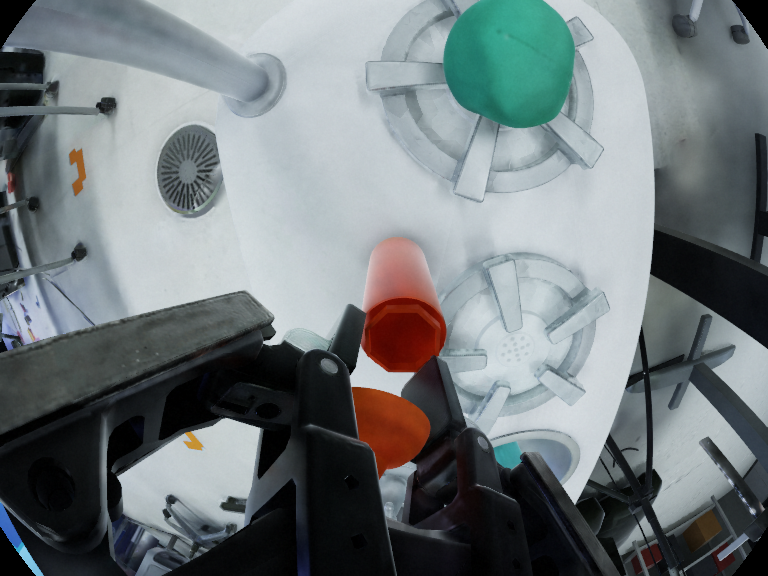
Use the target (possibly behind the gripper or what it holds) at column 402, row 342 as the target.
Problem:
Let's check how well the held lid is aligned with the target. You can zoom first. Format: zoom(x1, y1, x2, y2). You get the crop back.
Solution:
zoom(260, 220, 550, 510)
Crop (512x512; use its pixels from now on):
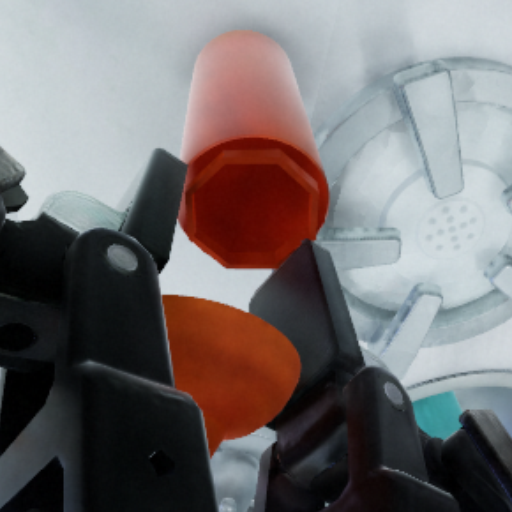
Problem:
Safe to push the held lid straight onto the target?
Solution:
No. Swing the held lid's rear end 6° to the right and 12° nearer to the camera, pivoting on its leading end. Shift the held lid 7.8 mm to the right and 8.9 mm nearer to the camera. Then slide it straight on.
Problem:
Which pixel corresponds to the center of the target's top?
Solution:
(251,216)
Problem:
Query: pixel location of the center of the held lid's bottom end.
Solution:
(196,356)
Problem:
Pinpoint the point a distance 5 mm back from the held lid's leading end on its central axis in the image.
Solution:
(190,380)
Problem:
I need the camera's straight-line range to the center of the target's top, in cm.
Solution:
11.6 cm
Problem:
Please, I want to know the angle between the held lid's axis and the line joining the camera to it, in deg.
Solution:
59°
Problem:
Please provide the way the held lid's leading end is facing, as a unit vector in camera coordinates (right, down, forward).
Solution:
[0.18, -0.53, 0.83]
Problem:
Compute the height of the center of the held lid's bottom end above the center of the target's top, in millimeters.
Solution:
32.9 mm
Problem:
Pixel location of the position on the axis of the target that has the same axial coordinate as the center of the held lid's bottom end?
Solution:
(247,323)
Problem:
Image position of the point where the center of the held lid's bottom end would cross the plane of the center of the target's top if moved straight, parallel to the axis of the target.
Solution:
(212,247)
